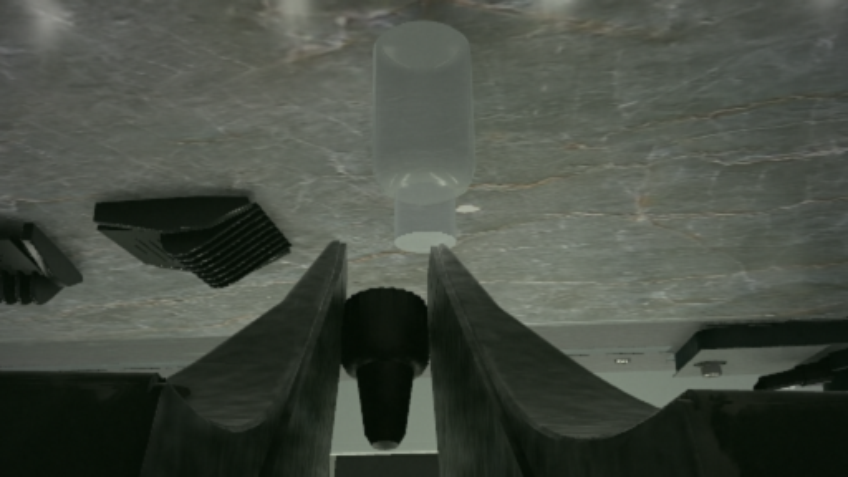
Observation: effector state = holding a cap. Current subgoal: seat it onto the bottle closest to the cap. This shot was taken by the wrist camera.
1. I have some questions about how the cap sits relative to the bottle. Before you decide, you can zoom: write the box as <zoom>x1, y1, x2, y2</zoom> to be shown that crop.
<zoom>250, 77, 650, 477</zoom>
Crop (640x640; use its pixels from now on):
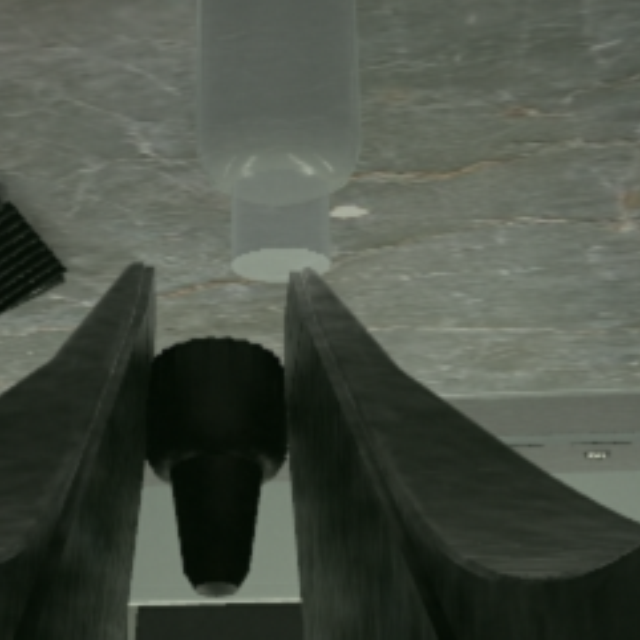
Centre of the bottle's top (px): (280, 265)
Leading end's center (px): (216, 370)
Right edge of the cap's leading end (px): (284, 368)
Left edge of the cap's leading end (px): (148, 371)
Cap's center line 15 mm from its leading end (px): (216, 493)
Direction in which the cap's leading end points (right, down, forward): [-0.03, -0.83, 0.56]
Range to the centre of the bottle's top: 15.1 cm
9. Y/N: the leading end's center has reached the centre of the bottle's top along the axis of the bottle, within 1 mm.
No
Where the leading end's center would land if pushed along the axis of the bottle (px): (216, 262)
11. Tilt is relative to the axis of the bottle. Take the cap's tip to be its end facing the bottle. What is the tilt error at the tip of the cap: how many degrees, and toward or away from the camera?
13° away from the camera
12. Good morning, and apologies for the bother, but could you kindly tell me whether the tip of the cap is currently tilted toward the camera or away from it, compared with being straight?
Away
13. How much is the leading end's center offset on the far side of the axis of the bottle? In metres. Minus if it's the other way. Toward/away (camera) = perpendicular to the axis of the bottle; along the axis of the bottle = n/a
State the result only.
-0.0014
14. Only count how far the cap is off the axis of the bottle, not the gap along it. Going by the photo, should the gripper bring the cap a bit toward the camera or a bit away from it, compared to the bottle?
A bit away from the camera, 1.4 mm.
